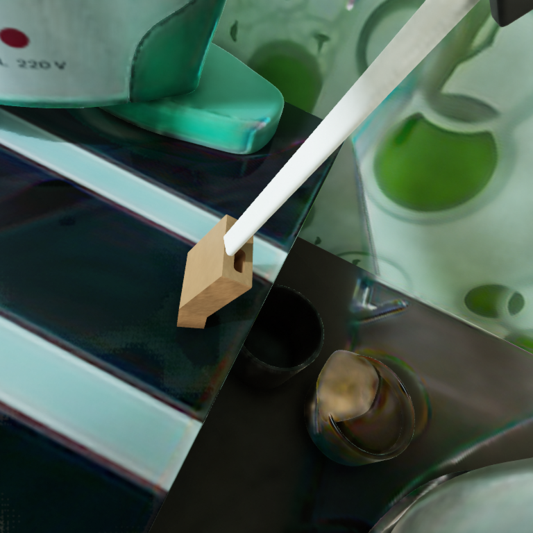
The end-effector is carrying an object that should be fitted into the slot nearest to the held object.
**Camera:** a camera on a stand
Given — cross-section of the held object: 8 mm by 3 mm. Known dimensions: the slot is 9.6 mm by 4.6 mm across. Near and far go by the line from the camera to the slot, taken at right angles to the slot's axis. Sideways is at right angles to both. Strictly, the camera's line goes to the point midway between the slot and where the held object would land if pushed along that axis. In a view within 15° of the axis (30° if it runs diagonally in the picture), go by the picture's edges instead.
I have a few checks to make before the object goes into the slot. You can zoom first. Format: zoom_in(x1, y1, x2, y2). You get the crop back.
zoom_in(190, 180, 300, 290)
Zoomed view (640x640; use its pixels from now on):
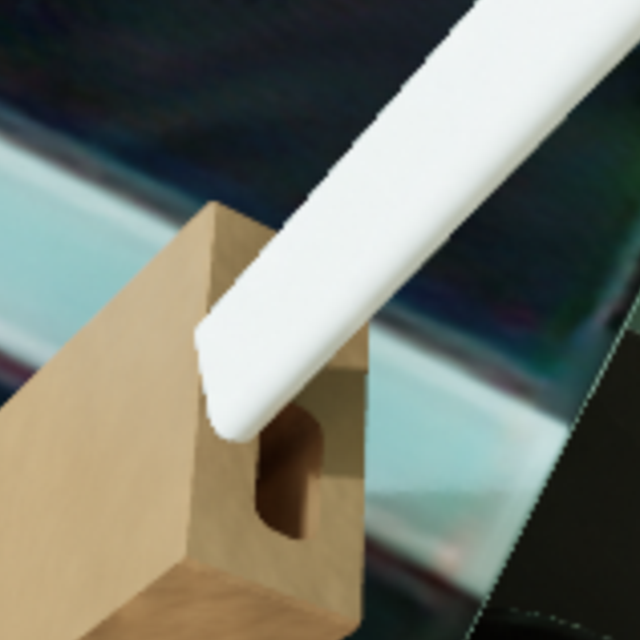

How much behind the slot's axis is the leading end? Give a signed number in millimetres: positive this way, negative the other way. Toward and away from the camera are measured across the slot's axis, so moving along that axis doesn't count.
-1.9

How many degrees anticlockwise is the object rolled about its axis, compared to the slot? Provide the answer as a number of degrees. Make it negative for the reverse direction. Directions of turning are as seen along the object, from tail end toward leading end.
14

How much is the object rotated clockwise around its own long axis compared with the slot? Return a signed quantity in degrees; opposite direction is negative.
-14

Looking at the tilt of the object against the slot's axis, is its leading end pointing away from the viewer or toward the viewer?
away

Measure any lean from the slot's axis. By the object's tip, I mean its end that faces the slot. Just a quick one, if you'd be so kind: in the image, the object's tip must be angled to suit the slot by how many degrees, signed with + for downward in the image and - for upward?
-5°

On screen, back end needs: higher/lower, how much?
Lower, 5°
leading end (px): [226, 381]
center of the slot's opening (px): [289, 468]
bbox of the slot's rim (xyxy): [254, 398, 322, 540]
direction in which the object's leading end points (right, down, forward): [-0.54, 0.46, 0.70]
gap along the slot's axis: 2.4 mm
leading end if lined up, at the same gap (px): [312, 450]
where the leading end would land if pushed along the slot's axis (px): [203, 400]
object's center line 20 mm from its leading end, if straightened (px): [438, 197]
